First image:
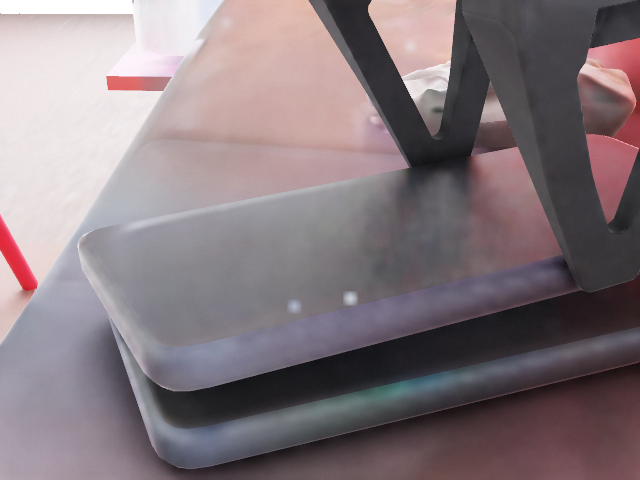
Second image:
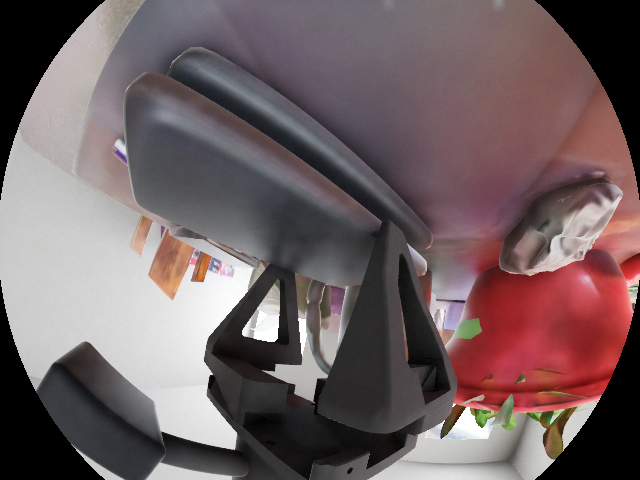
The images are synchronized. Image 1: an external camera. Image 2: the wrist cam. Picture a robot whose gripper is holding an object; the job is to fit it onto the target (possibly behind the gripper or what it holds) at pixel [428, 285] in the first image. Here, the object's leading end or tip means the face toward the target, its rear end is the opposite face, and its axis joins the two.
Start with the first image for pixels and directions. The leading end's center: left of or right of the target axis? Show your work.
Leading end at [417, 255], target at [428, 285]
Gap along the axis ≈ 12.6 mm
Pushed straight on, it lands at [415, 296]
Its miss has a component of 12.1 px left
Scale that way ≈ 3.71 px/mm
Offset = 12.1 / 3.71 = 3.3 mm
Final answer: left

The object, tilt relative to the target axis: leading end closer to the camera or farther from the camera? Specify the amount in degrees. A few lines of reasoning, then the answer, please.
If it were straight, the object would be seen about 61° from end-on
It's seen about 67° from end-on
Its rear end leans 67 - 61 = 6° farther from the camera, so its leading end points closer to the camera
Final answer: closer, 6°

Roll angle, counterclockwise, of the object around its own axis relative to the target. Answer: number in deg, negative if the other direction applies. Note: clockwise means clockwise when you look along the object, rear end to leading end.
0

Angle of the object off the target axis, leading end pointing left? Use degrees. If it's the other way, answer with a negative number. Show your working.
Leading end at [417, 255]
10 mm back along its center line: [415, 219]
If it were straight, that would be at [418, 221]
The difference has a component of 3.0 px left
At about 3.9 px/mm, that's 3.0 / 3.9 = 0.8 mm
Its rear end leans asin(0.8 / 10) = 5° that way, so its leading end points right
Final answer: -5

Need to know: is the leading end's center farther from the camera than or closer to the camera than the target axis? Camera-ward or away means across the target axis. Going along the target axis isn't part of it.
closer

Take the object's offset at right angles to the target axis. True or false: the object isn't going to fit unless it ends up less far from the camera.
False

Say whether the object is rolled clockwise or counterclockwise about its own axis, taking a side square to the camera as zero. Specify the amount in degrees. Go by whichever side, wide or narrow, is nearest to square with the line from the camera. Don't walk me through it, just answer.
counterclockwise, 23°

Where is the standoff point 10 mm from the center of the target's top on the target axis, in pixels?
[429, 253]

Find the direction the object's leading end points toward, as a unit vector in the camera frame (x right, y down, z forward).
[0.08, 0.92, 0.38]

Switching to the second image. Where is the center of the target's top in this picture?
[304, 204]

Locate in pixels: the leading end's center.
[285, 223]

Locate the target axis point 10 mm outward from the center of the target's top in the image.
[299, 221]

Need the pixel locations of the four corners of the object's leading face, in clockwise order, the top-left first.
[149, 63], [428, 260], [335, 277], [134, 185]

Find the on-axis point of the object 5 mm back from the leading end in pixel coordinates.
[283, 231]

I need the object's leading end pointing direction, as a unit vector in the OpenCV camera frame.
[0.13, -0.90, 0.42]

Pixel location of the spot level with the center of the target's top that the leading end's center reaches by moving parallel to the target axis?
[291, 201]

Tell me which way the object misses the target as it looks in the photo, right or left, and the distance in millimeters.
Left, 6.8 millimeters

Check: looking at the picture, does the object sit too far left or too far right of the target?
Too far left
